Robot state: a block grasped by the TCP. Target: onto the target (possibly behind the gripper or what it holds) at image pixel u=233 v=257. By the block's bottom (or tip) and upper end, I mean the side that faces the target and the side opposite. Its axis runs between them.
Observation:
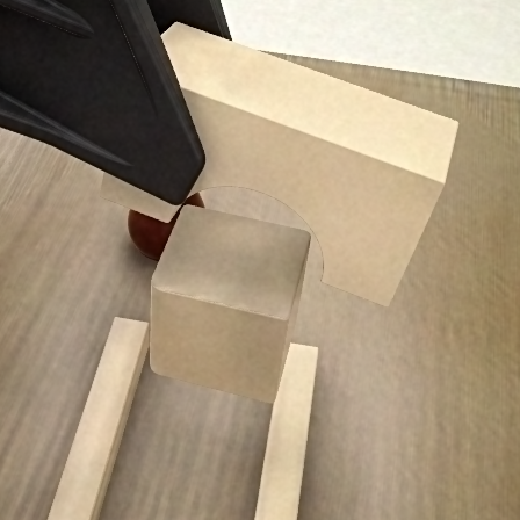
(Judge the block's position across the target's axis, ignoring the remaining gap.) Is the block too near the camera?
No

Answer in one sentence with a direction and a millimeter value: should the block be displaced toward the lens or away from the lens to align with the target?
It should be displaced 1.5 mm toward the lens.

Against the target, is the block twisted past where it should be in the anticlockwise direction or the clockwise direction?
clockwise

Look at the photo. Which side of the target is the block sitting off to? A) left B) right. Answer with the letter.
B

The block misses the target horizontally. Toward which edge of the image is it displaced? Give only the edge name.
right

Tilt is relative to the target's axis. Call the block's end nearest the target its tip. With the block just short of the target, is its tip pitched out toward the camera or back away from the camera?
Out toward the camera

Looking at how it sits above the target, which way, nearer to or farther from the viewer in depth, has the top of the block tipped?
Away from the viewer

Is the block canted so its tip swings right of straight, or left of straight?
Left

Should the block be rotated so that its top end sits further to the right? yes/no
no

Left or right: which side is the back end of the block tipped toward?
Right
